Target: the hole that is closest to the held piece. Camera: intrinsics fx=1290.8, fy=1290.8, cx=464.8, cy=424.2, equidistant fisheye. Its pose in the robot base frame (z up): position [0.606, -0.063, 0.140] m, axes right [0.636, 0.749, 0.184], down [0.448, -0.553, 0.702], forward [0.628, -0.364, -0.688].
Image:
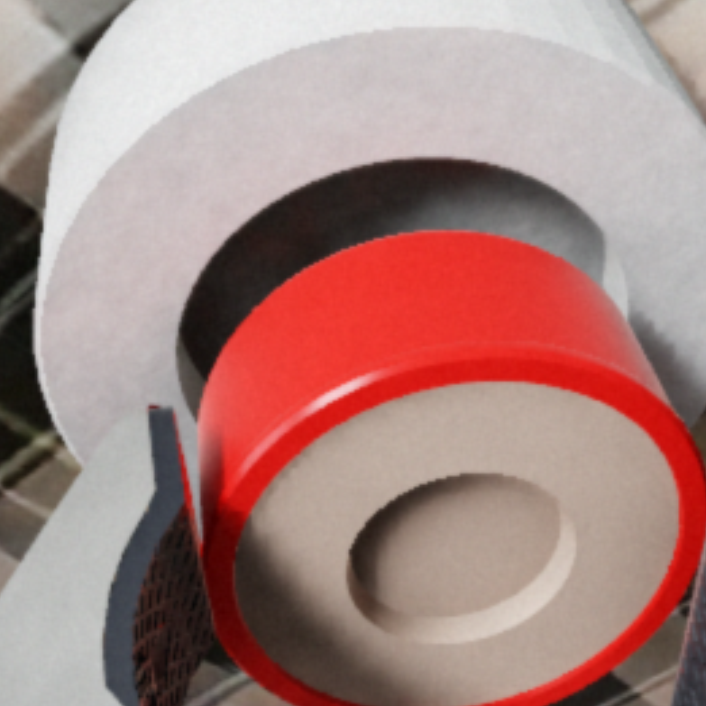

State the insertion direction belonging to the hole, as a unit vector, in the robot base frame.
[0.00, 0.00, -1.00]

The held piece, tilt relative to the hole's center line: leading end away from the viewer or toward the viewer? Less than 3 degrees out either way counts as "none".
away

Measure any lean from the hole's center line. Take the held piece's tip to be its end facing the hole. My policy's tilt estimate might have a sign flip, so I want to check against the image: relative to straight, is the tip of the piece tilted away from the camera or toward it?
The tip is tilted away from the camera.

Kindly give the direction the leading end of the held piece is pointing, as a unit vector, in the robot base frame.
[0.09, -0.09, -0.99]

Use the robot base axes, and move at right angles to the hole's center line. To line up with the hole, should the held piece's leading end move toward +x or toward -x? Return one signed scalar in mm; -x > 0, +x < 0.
+5.0

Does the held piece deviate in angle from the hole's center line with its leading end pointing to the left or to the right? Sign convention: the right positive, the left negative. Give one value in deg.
-1

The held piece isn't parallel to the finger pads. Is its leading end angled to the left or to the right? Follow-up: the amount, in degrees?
11 degrees left

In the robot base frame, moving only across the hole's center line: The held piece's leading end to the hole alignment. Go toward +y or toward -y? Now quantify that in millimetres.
3.1 mm +y

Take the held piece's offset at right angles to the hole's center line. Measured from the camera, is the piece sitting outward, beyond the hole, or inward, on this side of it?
Outward

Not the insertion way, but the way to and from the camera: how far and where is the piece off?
5.9 mm too far from the camera

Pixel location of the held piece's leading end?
(423, 421)

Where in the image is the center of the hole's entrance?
(406, 350)

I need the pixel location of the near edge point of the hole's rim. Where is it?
(364, 164)

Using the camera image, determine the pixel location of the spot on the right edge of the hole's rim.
(627, 300)

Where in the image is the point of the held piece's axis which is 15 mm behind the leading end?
(447, 506)

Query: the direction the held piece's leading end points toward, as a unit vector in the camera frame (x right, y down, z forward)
[-0.19, -0.61, 0.77]

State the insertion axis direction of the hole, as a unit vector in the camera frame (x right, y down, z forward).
[-0.18, -0.70, 0.69]

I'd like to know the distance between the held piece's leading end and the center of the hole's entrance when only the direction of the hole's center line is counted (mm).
6.1

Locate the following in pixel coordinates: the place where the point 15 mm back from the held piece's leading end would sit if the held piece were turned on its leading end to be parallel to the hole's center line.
(446, 519)

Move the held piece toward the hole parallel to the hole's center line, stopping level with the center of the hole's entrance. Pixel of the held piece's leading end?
(415, 385)

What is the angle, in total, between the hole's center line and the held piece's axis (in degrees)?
7
